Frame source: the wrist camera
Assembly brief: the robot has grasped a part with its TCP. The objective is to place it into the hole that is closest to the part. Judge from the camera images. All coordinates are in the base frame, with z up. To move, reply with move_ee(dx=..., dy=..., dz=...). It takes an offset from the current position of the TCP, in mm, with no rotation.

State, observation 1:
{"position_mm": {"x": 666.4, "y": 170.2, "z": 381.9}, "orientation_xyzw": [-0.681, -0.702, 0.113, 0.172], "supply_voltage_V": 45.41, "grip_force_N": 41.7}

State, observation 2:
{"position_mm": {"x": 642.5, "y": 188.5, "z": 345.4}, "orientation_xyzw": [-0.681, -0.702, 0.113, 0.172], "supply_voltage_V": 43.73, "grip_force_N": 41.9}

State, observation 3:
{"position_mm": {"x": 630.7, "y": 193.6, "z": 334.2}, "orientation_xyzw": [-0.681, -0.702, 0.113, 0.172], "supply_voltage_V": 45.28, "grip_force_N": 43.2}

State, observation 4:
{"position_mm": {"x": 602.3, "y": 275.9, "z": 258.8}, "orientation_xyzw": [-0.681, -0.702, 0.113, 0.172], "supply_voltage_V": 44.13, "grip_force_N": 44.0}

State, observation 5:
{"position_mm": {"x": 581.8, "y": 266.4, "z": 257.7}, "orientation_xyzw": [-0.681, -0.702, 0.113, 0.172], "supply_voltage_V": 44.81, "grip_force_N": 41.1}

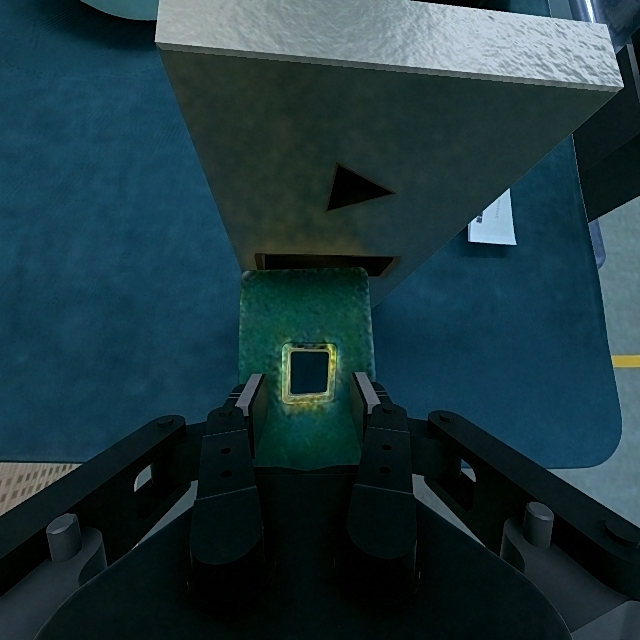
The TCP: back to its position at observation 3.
move_ee(dx=48.9, dy=-72.8, dz=76.5)
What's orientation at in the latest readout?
[-0.681, -0.702, 0.113, 0.172]
